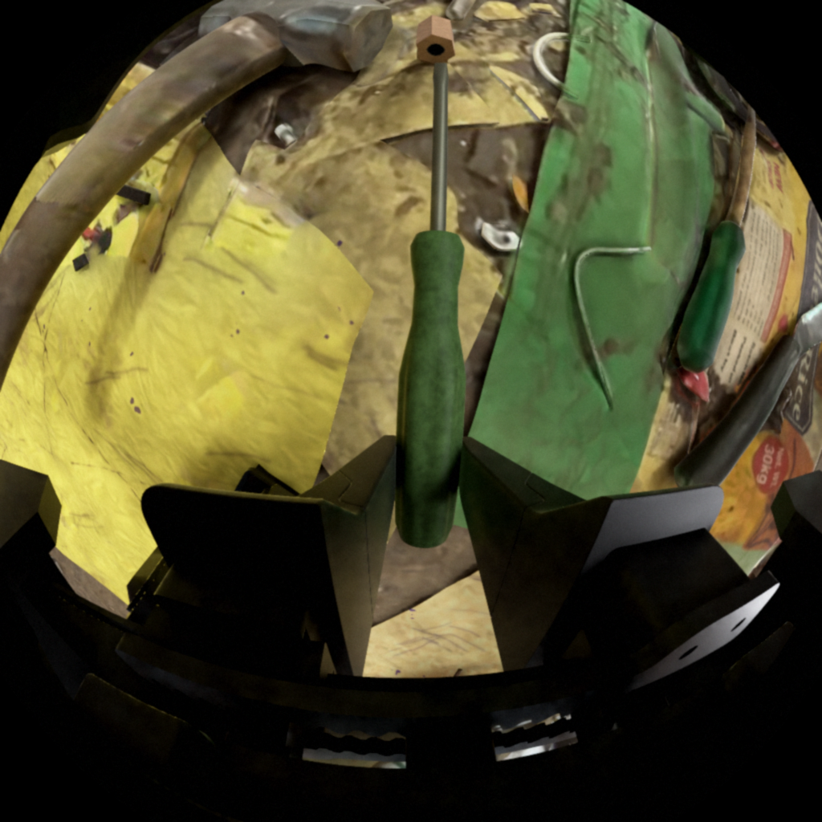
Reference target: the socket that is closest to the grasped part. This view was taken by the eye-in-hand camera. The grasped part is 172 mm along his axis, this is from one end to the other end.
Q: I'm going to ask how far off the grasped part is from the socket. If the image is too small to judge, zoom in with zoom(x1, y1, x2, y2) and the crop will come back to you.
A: zoom(370, 0, 490, 120)
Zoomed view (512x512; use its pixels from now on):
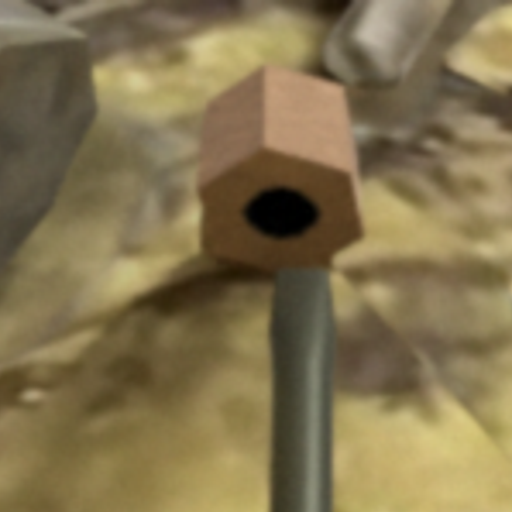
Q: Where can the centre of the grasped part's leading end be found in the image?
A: [302, 271]
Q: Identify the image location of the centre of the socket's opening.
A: [281, 213]
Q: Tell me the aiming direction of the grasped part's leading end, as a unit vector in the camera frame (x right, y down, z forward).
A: [0.04, -0.97, -0.24]
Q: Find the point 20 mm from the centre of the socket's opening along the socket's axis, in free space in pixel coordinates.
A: [281, 293]
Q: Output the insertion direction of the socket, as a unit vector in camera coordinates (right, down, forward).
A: [0.04, -1.00, 0.08]
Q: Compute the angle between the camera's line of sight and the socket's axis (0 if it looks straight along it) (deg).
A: 24 deg
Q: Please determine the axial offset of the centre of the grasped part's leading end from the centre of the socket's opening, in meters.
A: 0.0225 m
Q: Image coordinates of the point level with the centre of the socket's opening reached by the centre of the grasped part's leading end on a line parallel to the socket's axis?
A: [300, 183]
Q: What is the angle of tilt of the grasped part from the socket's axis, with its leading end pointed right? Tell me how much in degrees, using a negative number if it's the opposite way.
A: 1
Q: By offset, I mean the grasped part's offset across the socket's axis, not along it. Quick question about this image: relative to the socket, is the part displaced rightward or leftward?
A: It's displaced rightward.
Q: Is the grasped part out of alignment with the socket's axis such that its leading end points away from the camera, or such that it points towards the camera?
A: Towards
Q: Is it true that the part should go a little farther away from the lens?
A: Yes
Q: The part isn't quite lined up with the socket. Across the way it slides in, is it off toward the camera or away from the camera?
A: toward
